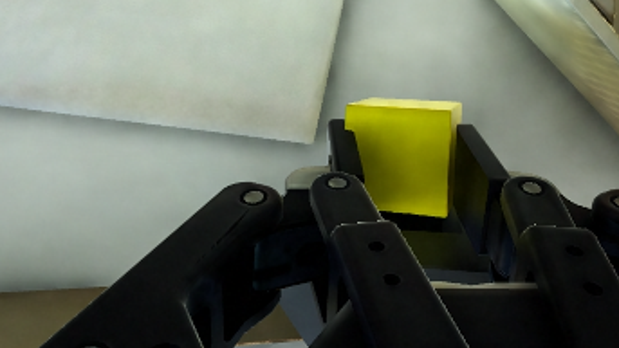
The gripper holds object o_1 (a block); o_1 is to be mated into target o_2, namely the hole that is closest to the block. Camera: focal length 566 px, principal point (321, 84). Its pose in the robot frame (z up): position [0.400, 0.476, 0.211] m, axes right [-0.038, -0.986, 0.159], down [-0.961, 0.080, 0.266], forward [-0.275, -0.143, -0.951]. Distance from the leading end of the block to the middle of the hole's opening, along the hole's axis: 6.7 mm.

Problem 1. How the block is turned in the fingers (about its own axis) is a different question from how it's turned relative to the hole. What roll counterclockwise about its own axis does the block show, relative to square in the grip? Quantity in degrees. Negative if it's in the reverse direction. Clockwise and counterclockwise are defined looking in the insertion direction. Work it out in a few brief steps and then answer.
Across its leading end, its midline runs from (355, 194) to (453, 205)
Square in the fingers, that would run from (354, 199) to (451, 200)
So it's rolled about 22° clockwise
Final answer: -22
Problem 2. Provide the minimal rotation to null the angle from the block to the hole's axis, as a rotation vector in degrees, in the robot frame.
[-1, -12, 1]
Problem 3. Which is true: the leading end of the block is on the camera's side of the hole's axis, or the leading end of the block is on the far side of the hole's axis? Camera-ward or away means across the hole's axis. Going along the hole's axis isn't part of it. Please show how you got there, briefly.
Leading end at (403, 199), hole at (403, 204)
Gap along the axis ≈ 6.7 mm
Pushed straight in, it lands at (401, 219)
Its miss has a component of 15.8 px towards the camera
Scale that way ≈ 1.48 px/mm
Offset = 15.8 / 1.48 = 10.7 mm
Final answer: Camera's side
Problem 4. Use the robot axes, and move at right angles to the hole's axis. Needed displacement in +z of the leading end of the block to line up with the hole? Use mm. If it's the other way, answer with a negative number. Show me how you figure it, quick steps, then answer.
Move right ≈ 0.1 mm, along [-0.08, -0.94, 0.33]
Move away from the camera ≈ 10.7 mm, along [-0.03, -0.33, -0.94]
z: 0.1 × 0.33 + 10.7 × -0.94 = -10.0 mm
Final answer: -10.0
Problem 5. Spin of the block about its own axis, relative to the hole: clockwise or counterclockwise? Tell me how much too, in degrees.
Clockwise, 16°
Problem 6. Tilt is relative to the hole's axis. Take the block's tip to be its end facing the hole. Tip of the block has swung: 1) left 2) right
2
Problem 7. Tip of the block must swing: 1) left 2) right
1
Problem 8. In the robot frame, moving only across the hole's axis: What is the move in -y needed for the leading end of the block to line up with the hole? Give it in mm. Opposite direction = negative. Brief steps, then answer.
Move right ≈ 0.1 mm, along [-0.08, -0.94, 0.33]
Move away from the camera ≈ 10.7 mm, along [-0.03, -0.33, -0.94]
y: 0.1 × -0.94 + 10.7 × -0.33 = -3.6 mm
Final answer: 3.6
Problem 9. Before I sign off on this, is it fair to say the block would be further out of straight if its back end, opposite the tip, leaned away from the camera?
Yes
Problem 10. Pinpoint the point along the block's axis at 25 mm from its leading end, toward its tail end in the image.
(406, 117)
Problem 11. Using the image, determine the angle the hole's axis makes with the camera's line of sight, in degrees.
64°
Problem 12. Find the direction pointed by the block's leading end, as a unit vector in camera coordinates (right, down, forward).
[-0.03, 1.00, 0.06]
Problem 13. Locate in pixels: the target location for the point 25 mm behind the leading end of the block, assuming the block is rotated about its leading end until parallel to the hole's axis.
(410, 121)
